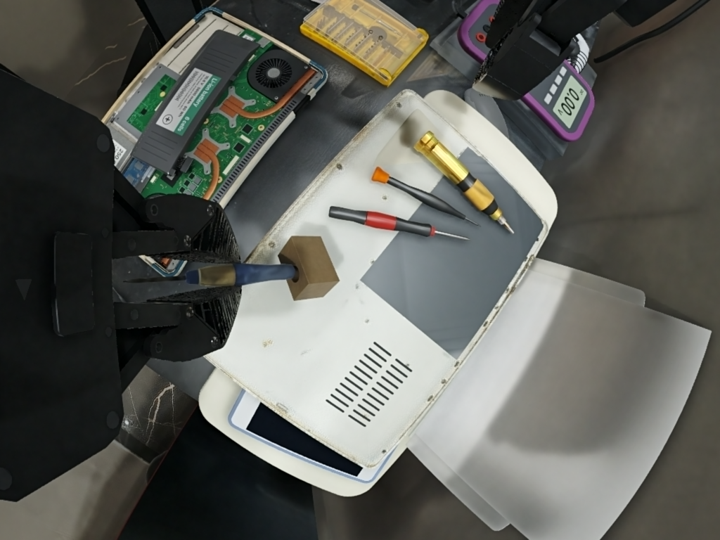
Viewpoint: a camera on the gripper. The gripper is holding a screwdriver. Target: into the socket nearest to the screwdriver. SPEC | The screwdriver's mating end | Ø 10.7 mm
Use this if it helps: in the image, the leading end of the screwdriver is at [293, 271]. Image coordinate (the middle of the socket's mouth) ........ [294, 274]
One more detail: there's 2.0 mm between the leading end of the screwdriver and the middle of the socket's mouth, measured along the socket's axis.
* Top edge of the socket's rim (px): [294, 265]
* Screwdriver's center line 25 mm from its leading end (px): [260, 273]
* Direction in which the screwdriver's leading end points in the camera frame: [0.75, -0.05, 0.66]
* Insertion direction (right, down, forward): [0.73, -0.05, 0.68]
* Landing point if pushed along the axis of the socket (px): [296, 271]
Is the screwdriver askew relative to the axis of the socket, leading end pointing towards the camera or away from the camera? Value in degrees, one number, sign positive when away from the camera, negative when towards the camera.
-2.1
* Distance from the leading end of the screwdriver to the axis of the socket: 0.0031 m
